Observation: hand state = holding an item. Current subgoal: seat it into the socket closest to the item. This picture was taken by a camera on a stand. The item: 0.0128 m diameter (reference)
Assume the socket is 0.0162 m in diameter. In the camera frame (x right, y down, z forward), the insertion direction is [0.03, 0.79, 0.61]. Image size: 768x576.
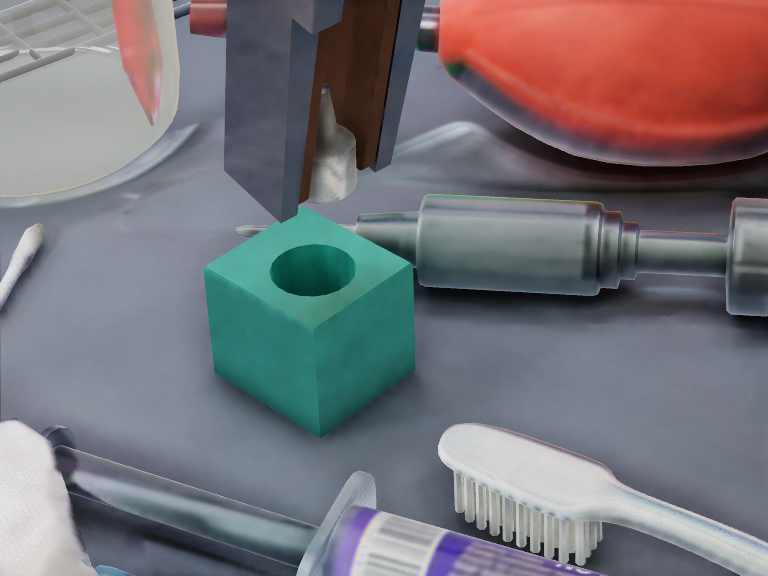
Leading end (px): (320, 183)
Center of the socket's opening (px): (312, 269)
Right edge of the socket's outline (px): (356, 267)
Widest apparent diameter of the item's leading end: 72 px
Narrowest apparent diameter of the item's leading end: 40 px
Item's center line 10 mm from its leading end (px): (318, 136)
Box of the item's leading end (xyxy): [284, 163, 356, 203]
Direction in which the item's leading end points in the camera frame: [0.01, 0.80, 0.61]
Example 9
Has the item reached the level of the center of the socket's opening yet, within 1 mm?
No
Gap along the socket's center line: 22.2 mm
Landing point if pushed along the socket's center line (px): (326, 281)
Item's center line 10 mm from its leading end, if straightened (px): (317, 136)
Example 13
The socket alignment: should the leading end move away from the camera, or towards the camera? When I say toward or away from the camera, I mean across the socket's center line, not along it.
Away
